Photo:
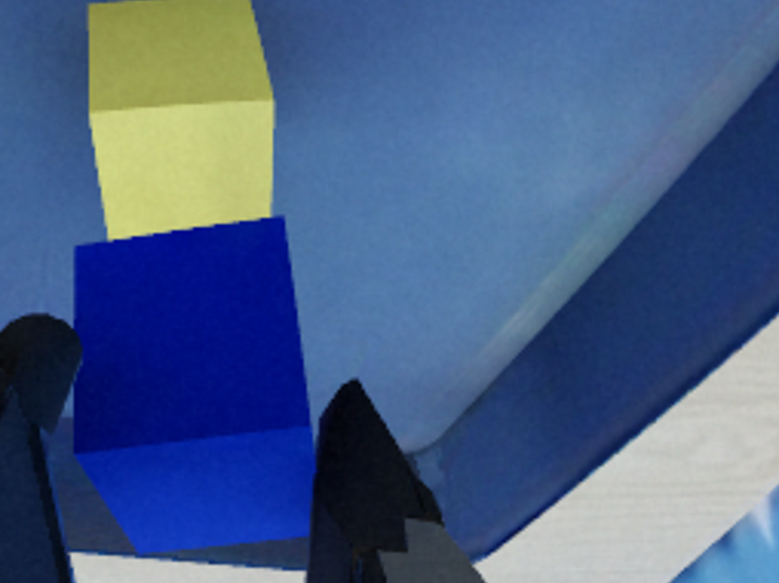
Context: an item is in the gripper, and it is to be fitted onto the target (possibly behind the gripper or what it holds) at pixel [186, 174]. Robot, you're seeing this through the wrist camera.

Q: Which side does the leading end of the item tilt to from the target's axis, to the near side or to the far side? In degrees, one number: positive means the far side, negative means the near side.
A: -6
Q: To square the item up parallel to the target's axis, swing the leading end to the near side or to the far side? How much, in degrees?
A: far side, 6°
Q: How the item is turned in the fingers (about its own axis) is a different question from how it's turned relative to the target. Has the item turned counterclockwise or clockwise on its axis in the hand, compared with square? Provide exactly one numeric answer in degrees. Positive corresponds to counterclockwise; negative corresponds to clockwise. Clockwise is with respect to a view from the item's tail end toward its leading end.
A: 7
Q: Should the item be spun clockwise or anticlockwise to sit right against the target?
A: clockwise
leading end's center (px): [199, 305]
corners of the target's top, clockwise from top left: [88, 112], [275, 99], [270, 231], [108, 243]
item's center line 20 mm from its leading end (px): [208, 429]
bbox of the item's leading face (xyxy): [74, 215, 301, 377]
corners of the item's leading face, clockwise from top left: [74, 246], [284, 215], [301, 356], [133, 377]
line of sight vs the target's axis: 42°
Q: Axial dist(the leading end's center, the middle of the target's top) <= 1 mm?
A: no
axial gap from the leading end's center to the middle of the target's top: 26.3 mm
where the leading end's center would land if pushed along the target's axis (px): [187, 182]
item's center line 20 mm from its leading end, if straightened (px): [210, 421]
